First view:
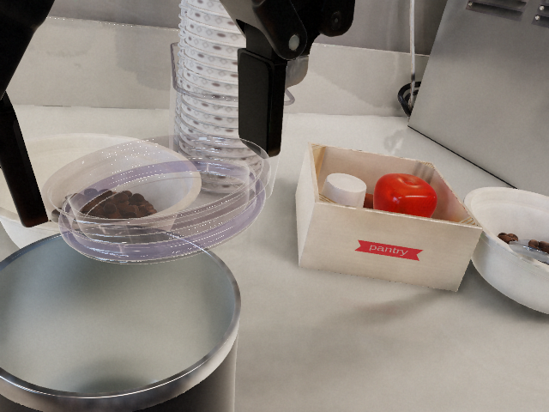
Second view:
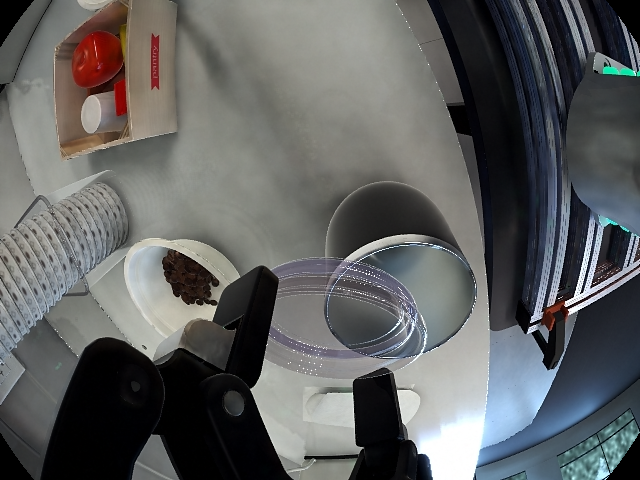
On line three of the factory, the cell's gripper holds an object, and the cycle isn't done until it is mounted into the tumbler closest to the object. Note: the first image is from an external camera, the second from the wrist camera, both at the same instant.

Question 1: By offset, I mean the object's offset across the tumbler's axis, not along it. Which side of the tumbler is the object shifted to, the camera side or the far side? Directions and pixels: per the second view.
The camera side, 13.0 mm.
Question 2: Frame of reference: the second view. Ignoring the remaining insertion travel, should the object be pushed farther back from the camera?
Yes.
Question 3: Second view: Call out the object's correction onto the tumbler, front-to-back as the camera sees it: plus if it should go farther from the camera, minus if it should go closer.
+13.0 mm
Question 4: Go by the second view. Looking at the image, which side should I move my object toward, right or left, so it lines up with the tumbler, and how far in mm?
Right, 32.7 mm
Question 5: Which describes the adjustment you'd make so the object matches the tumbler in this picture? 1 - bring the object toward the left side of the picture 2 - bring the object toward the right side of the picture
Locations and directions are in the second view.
2
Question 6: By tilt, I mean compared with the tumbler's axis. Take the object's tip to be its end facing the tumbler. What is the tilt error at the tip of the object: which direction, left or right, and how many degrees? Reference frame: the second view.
Right, 3°
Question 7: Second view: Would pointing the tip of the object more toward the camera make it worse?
Yes
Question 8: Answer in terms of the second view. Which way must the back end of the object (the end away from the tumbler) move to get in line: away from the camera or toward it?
Toward it
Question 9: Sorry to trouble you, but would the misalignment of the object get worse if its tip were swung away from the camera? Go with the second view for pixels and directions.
No
